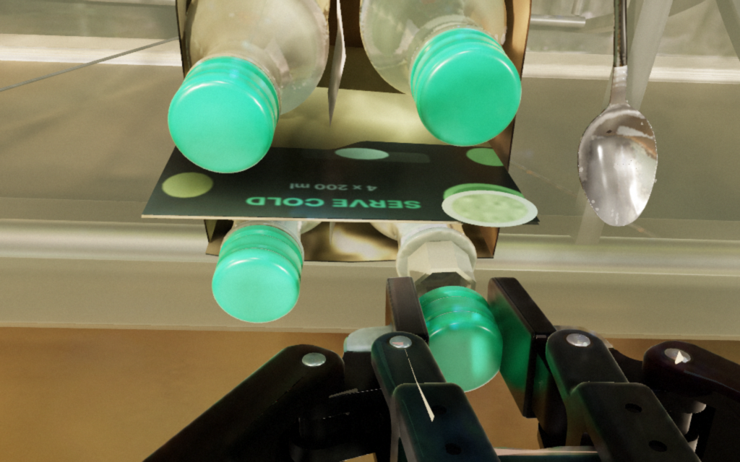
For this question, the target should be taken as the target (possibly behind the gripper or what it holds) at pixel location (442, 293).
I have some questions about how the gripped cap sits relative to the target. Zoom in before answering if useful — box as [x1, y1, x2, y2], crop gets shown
[370, 240, 540, 410]
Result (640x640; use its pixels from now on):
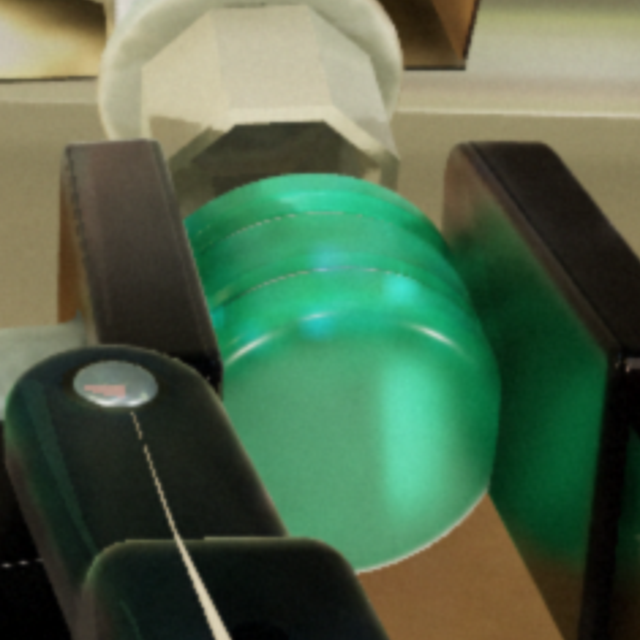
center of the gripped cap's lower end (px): (294, 306)
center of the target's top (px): (274, 203)
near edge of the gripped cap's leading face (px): (264, 173)
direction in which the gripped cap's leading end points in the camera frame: [-0.05, -0.47, 0.88]
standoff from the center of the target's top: 8.2 mm
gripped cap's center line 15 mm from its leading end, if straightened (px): (325, 449)
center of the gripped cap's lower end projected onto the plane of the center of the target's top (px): (279, 237)

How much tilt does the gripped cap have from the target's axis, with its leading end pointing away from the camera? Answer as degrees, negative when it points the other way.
5

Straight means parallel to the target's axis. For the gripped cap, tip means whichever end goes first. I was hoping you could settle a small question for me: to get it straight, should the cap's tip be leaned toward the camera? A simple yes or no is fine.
Yes

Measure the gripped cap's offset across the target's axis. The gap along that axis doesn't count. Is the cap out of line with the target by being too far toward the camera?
No

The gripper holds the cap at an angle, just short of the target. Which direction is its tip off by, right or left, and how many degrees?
Left, 2 degrees

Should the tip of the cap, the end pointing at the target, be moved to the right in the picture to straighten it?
Yes
